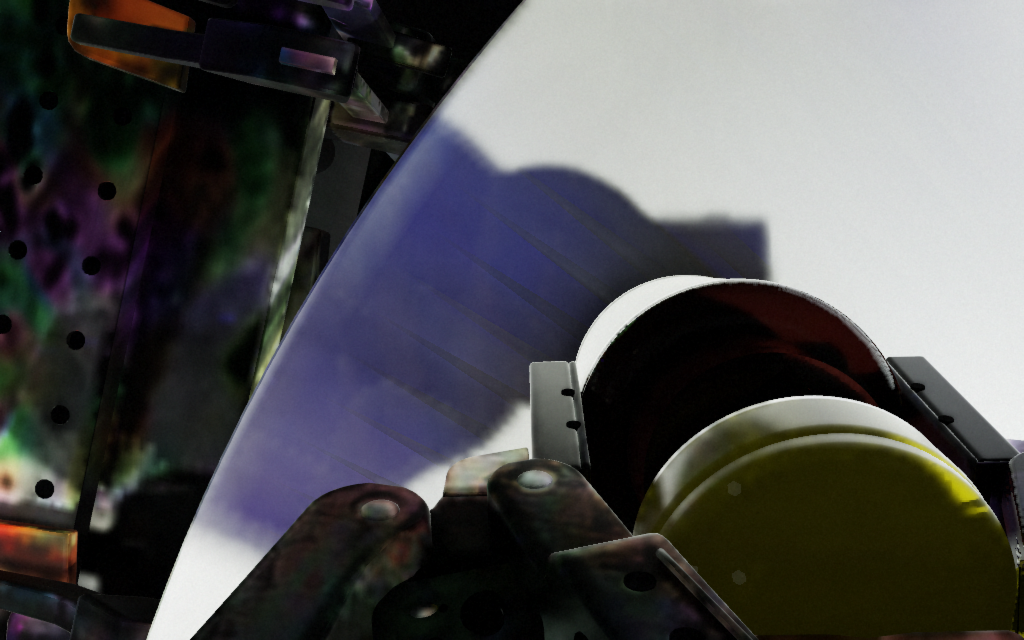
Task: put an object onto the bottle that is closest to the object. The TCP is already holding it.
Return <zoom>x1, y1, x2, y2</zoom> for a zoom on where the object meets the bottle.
<zoom>504, 120, 1024, 640</zoom>
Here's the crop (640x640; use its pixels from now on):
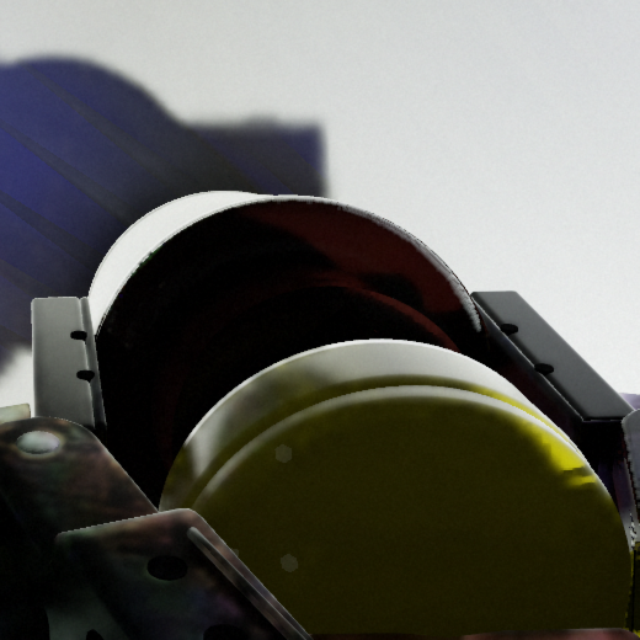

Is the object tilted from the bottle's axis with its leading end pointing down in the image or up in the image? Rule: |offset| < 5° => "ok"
Up

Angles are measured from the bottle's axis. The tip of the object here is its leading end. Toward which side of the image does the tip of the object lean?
Left

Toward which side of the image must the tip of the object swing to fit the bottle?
Right

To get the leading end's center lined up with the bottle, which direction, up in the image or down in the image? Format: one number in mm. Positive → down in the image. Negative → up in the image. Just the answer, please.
-7

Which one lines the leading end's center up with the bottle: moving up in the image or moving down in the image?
Up
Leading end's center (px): (361, 528)
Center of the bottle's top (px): (329, 442)
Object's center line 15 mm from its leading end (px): (406, 621)
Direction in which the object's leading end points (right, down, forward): [0.00, -0.32, 0.95]
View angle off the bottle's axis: 16°
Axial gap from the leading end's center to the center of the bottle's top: 8 mm
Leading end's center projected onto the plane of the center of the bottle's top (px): (343, 506)
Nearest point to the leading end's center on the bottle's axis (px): (346, 460)
